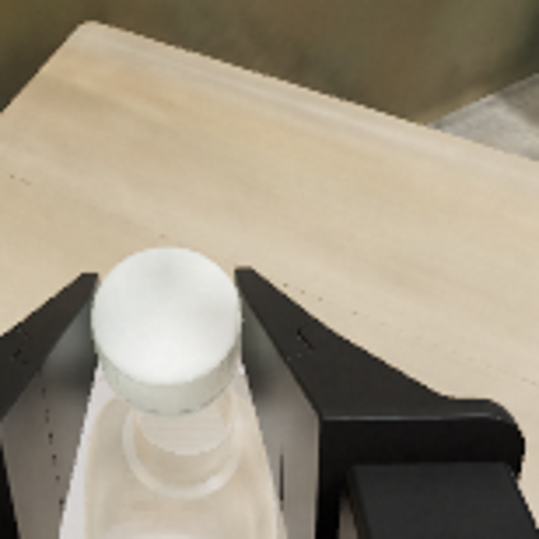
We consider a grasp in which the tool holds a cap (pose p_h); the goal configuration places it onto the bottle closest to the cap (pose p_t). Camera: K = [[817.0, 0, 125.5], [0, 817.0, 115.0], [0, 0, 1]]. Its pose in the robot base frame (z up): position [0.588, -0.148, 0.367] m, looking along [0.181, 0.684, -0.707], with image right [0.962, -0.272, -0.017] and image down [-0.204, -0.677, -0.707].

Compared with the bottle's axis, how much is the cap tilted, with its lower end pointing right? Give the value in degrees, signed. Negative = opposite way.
3

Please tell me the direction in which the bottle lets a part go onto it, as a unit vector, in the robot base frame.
[0.00, 0.00, -1.00]

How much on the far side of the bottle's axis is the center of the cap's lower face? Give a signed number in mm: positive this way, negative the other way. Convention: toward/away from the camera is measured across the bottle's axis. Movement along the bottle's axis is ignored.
6.3

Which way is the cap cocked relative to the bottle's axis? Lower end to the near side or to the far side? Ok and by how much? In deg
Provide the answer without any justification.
Far side, 5 degrees

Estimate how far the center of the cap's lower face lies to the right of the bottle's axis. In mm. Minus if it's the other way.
-4.2

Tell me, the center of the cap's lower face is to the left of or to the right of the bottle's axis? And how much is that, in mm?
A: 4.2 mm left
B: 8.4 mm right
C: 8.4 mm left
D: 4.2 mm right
A

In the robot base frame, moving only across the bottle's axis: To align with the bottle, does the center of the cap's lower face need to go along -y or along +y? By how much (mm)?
-y, 7.4 mm

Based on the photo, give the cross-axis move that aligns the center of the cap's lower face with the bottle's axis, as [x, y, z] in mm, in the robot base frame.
[1.6, -7.4, 0.0]

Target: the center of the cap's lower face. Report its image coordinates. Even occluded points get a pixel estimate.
(169, 348)

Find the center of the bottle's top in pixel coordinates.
(184, 402)

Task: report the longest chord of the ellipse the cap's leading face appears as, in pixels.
141 px

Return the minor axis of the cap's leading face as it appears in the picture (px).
134 px

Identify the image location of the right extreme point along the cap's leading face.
(240, 352)

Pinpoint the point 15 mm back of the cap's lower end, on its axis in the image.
(166, 319)

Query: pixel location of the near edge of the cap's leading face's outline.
(165, 419)

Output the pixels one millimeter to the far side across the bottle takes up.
4.1

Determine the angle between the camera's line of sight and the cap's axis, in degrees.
24 degrees

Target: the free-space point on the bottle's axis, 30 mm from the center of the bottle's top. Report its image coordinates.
(189, 336)

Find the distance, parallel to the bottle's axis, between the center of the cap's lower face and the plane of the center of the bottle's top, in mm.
12.8 mm

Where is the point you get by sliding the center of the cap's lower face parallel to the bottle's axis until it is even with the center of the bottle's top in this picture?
(168, 375)

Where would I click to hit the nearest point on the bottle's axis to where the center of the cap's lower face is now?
(186, 375)
